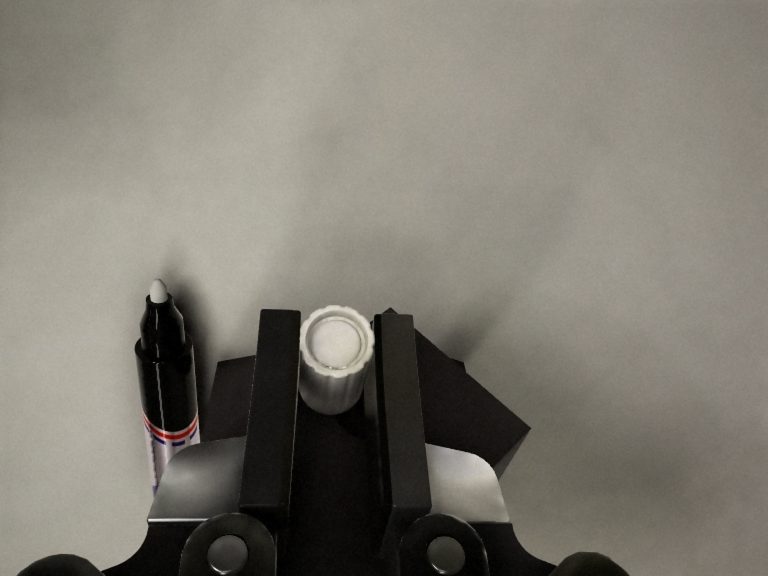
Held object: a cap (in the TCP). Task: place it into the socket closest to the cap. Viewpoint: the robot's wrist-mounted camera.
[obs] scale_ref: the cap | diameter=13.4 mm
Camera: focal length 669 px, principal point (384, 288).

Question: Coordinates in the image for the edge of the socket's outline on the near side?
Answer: (363, 438)
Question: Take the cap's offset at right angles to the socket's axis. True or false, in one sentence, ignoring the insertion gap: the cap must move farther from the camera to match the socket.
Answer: False, it must not move farther from the camera.
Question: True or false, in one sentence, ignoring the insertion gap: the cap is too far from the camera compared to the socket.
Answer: True, it is too far from the camera.
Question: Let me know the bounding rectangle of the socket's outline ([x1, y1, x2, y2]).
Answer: [333, 378, 401, 439]
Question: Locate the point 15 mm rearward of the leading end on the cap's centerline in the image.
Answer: (333, 361)
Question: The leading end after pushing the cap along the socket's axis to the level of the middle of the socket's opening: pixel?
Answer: (330, 390)
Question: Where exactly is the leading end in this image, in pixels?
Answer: (330, 382)
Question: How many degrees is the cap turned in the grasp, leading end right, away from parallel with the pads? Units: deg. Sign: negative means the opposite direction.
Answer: 1
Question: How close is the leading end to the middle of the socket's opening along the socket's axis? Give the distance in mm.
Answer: 3.2 mm
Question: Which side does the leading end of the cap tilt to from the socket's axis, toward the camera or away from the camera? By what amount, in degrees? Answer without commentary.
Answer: 16° away
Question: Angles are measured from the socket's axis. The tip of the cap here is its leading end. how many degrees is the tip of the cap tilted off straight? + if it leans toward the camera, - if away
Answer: -16°
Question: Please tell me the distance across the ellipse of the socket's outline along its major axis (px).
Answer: 68
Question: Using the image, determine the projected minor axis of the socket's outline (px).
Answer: 60
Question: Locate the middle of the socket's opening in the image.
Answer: (367, 408)
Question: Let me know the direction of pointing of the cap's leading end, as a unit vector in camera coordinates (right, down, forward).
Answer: [-0.11, 0.39, 0.91]
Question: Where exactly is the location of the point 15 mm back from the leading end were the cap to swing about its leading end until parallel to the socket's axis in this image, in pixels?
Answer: (336, 341)
